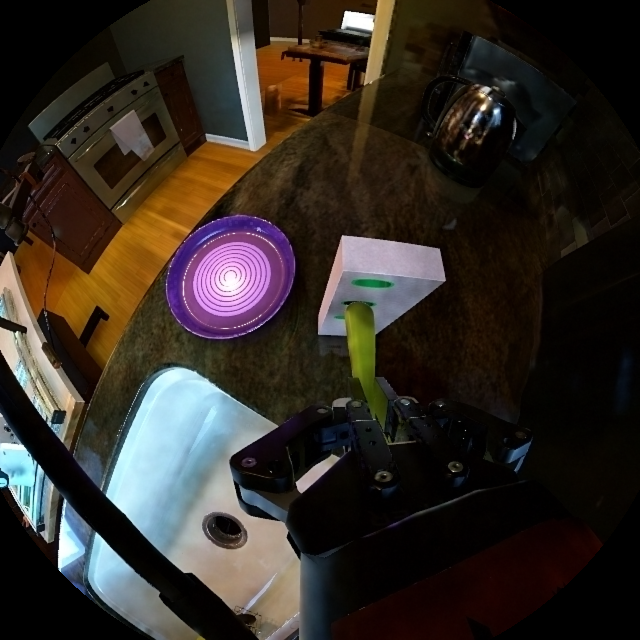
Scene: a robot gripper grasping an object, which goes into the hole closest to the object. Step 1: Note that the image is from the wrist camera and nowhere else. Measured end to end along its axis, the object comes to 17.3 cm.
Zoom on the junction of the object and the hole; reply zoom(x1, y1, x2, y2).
zoom(310, 280, 440, 410)
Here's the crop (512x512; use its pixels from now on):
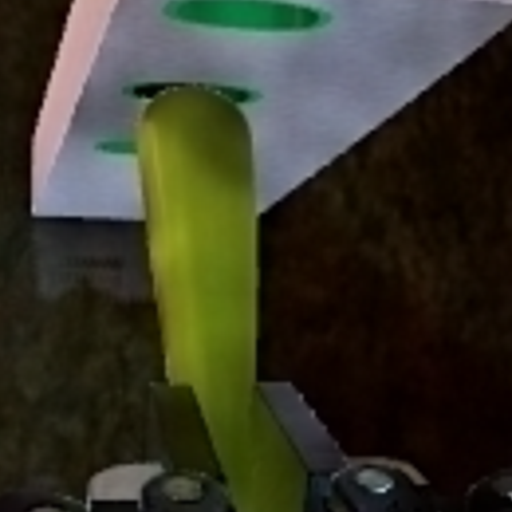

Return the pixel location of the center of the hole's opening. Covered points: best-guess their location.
[193, 93]

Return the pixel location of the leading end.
[190, 87]

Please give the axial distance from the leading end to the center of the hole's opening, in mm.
1

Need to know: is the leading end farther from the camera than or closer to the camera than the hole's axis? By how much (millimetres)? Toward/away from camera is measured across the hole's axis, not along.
Can't tell exactly from this view: somewhere between 12 mm closer and 2 mm closer. I'd look again from closer, or from another side.

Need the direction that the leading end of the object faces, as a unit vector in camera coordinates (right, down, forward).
[-0.01, -0.92, 0.39]

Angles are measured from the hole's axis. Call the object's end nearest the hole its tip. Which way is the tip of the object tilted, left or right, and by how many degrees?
Left, 2.8 degrees

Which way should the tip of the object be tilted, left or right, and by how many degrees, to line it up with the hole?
Right, 2.8 degrees

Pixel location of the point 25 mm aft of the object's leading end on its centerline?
[199, 206]

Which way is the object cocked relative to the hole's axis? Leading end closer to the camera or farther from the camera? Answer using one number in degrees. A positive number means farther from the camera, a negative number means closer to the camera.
6.1

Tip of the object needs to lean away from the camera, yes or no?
No

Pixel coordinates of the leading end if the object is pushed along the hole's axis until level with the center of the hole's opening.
[190, 82]

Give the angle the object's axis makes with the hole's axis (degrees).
6.7
